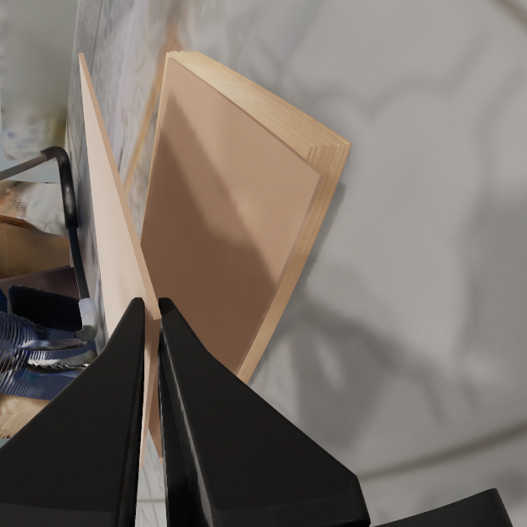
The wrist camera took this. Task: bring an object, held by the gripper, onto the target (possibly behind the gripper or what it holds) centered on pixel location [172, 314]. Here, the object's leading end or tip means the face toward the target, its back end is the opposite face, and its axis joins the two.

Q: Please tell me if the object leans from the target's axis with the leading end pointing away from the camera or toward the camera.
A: toward
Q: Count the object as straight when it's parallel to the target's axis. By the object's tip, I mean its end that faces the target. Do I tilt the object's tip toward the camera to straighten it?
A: No.
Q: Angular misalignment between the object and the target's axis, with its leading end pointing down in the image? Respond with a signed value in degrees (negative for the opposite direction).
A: -3.0
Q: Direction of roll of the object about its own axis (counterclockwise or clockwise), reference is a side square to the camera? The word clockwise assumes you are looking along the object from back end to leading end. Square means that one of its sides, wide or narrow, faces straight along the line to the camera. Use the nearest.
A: counterclockwise
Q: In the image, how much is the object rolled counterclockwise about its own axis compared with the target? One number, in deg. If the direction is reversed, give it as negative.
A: -11.8
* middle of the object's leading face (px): (119, 324)
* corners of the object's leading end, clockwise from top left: (82, 46), (162, 318), (142, 469), (108, 325)
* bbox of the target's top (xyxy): [124, 60, 292, 484]
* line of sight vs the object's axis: 86.3°
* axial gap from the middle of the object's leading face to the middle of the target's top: 32.2 mm
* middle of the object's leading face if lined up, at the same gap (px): (119, 321)
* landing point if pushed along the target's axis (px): (172, 316)
